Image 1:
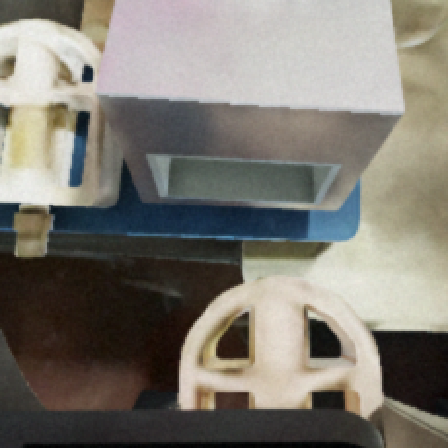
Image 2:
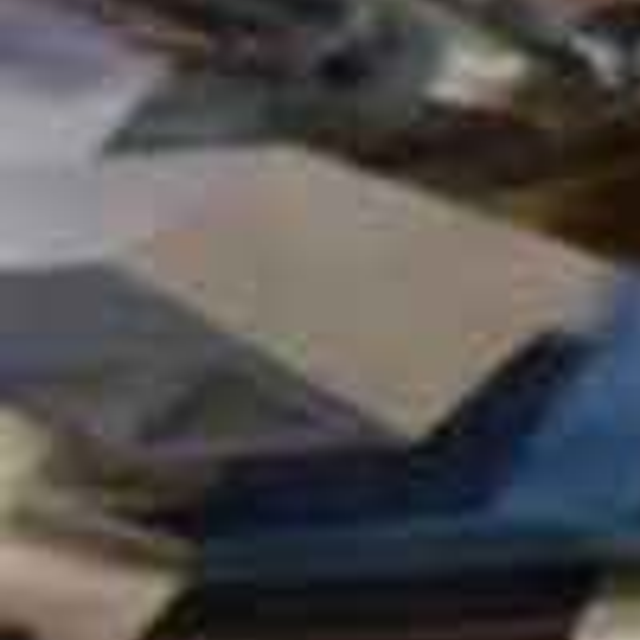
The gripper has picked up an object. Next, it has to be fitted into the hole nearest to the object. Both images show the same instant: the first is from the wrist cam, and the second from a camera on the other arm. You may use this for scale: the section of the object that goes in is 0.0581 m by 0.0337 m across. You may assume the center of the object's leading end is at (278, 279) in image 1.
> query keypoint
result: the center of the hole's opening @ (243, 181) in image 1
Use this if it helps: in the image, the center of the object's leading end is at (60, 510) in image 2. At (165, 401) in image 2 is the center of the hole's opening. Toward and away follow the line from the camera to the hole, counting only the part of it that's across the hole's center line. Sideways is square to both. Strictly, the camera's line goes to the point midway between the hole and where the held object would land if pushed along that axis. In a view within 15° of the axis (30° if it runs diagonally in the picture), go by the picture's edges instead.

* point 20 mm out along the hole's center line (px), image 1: (240, 233)
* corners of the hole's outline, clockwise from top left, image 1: (155, 156), (332, 165), (313, 202), (166, 195)
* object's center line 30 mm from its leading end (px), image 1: (279, 375)
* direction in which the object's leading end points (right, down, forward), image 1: [-0.01, -0.94, 0.34]
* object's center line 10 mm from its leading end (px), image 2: (22, 547)
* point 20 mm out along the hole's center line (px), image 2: (84, 462)
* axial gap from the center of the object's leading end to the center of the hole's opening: 36.4 mm
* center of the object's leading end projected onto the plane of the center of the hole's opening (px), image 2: (209, 395)
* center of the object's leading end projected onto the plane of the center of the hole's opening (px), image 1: (278, 182)
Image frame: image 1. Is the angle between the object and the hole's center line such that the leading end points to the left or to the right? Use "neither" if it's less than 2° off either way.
neither
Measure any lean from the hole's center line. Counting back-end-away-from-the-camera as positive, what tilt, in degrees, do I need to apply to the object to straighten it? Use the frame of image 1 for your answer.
-6.7 degrees
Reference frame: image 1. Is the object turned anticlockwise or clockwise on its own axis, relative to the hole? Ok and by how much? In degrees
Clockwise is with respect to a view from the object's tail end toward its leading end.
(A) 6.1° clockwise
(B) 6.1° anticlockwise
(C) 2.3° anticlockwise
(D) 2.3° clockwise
B
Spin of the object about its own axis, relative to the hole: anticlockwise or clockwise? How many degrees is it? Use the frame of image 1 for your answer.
anticlockwise, 6.1°
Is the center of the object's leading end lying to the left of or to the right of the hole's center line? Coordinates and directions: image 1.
right
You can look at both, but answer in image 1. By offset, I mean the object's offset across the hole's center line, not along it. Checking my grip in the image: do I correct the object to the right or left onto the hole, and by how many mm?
Left, 13.5 mm
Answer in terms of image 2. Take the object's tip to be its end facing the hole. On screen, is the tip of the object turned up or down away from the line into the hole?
up
